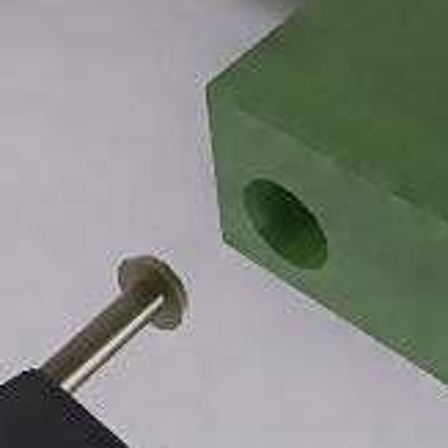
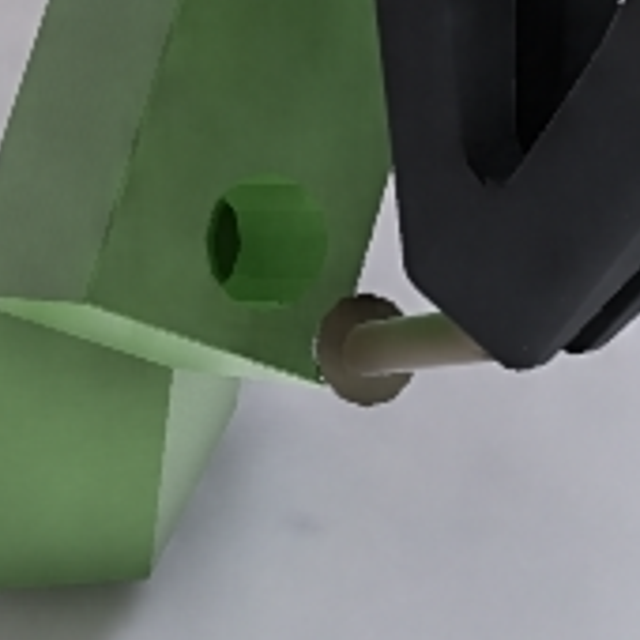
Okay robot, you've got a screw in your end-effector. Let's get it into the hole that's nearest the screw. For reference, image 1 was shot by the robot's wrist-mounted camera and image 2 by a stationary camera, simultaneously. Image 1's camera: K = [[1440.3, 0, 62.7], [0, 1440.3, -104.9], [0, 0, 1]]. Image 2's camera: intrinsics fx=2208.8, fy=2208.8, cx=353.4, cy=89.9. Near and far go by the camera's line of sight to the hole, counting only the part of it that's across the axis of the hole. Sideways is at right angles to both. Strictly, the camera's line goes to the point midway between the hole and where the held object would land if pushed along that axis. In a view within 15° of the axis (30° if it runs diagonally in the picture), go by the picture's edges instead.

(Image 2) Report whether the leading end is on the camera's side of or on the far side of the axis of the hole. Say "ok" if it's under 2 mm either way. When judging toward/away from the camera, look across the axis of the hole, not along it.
Far side
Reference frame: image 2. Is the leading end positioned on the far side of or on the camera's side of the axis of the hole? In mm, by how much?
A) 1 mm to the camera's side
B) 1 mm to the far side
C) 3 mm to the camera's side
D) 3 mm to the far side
D
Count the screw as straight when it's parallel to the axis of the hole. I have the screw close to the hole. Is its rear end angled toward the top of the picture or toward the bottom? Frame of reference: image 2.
Top
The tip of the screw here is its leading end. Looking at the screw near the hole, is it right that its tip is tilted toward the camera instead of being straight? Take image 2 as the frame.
No
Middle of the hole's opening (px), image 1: [284, 224]
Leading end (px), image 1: [164, 280]
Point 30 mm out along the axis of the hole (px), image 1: [112, 384]
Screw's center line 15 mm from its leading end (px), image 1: [84, 355]
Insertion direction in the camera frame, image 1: [0.72, -0.47, 0.51]
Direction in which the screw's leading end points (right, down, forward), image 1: [0.67, -0.41, 0.62]
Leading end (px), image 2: [352, 351]
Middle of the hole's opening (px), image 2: [267, 241]
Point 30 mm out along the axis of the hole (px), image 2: [434, 244]
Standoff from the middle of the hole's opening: 13 mm
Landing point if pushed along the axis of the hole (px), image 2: [285, 344]
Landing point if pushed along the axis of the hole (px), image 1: [233, 219]
